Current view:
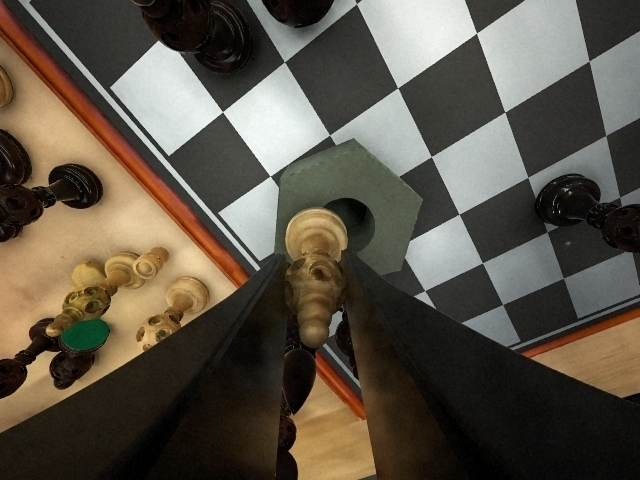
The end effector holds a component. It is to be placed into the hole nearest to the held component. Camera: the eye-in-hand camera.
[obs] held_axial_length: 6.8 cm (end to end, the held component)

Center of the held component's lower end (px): (317, 235)
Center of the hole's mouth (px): (344, 228)
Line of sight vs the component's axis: 24°
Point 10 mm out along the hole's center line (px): (346, 236)
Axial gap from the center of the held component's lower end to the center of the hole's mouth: 4.5 mm
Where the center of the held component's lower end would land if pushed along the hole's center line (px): (317, 231)
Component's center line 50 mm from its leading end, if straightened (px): (312, 302)
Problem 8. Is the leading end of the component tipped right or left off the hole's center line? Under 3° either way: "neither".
neither
